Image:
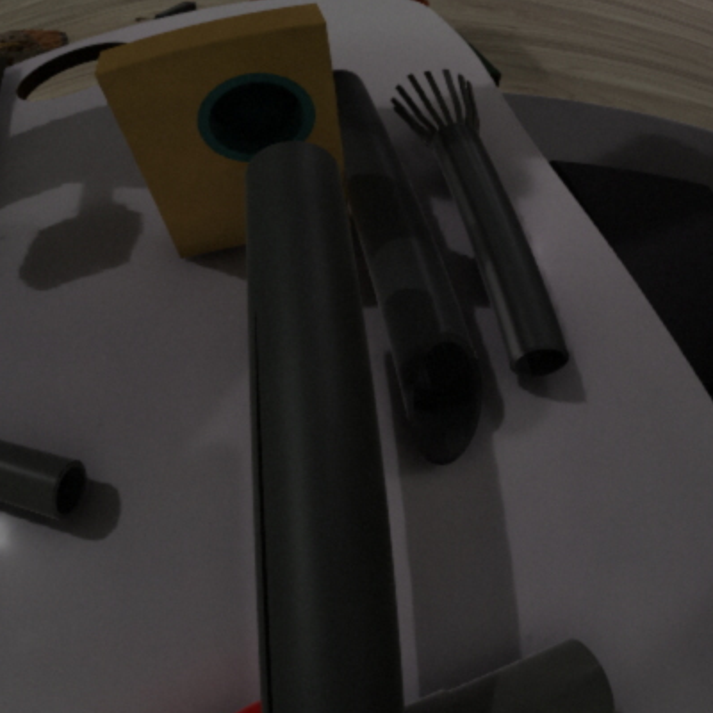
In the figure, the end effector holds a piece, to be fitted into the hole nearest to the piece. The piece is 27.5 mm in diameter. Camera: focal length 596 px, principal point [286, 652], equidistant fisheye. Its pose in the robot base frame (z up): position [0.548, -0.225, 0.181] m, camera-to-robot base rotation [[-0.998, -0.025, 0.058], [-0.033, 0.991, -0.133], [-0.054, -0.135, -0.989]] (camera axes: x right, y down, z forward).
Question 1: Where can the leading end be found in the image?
[292, 176]
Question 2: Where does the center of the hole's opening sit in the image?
[256, 119]
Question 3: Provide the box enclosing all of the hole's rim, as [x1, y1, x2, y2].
[208, 82, 304, 154]
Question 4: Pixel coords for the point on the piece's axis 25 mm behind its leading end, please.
[297, 227]
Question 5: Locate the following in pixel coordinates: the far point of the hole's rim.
[263, 153]
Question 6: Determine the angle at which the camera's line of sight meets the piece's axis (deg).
37
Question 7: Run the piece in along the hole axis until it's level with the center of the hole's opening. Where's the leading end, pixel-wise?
[278, 114]
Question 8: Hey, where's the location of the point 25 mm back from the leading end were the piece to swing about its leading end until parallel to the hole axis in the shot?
[303, 226]
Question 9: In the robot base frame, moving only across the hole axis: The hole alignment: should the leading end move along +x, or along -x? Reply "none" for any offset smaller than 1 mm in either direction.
+x
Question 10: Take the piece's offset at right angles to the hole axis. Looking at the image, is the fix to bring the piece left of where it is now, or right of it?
The fix is to bring it left.
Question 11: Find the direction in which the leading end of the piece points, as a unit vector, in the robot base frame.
[0.08, -1.00, 0.00]
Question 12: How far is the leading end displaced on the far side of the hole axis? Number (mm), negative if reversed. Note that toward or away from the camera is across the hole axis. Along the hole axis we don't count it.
-0.5
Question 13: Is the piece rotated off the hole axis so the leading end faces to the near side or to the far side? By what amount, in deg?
0°
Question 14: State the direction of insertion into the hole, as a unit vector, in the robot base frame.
[0.14, -0.99, 0.00]
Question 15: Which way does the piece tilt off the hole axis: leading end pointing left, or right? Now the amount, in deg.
3° right
